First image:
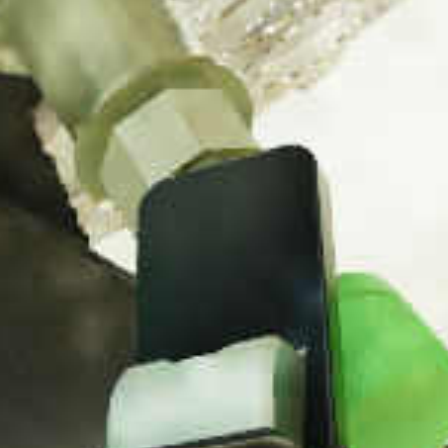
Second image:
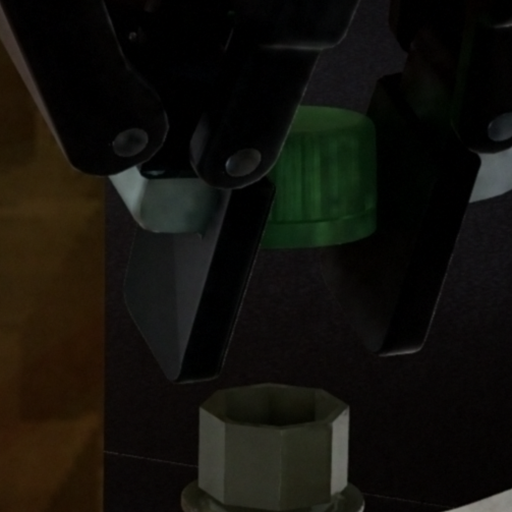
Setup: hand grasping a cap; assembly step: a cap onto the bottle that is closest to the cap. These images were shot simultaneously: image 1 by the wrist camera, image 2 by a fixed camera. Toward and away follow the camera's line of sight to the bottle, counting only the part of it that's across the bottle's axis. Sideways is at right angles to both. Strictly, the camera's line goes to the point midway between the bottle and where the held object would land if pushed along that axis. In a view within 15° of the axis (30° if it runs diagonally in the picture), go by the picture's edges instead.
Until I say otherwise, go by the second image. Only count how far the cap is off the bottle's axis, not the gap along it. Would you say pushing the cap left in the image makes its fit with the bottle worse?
No
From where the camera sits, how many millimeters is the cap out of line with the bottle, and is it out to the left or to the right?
0.7 mm, to the right
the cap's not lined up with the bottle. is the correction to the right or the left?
to the left
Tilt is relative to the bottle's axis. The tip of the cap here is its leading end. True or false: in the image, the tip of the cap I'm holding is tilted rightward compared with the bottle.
True
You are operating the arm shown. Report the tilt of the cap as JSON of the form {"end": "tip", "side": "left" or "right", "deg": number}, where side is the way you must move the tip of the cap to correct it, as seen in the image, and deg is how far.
{"end": "tip", "side": "left", "deg": 2}
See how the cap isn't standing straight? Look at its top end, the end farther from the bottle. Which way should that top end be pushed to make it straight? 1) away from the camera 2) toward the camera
2
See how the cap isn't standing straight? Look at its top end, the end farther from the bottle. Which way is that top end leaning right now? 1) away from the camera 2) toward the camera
1
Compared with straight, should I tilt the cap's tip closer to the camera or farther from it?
Farther from the camera.
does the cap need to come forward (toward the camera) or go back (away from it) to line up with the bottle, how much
forward, 0.6 mm
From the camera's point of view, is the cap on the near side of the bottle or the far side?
The far side.
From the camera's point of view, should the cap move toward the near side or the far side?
Toward the near side.
